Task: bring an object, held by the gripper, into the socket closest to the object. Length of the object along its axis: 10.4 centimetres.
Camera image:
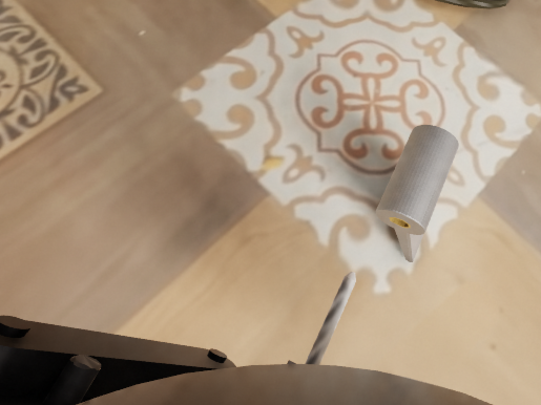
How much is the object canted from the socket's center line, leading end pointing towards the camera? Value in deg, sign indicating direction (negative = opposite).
+3

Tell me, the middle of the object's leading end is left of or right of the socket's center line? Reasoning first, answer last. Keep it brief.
Leading end at (353, 272), socket at (399, 222)
Gap along the axis ≈ 28.8 mm
Pushed straight in, it lands at (379, 212)
Its miss has a component of 22.4 px left
Scale that way ≈ 2.28 px/mm
Offset = 22.4 / 2.28 = 9.8 mm
=> left

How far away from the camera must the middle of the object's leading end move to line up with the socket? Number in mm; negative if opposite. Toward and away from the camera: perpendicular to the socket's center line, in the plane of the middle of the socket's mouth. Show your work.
Leading end at (353, 272), socket at (399, 222)
Gap along the axis ≈ 28.8 mm
Pushed straight in, it lands at (379, 212)
Its miss has a component of 1.5 px towards the camera
Scale that way ≈ 0.68 px/mm
Offset = 1.5 / 0.68 = 2.2 mm
=> +2.2
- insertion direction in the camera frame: [0.42, -0.84, 0.33]
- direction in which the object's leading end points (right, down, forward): [0.42, -0.86, 0.28]
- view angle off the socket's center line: 72°
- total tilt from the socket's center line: 3°
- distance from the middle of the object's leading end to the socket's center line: 10.1 mm
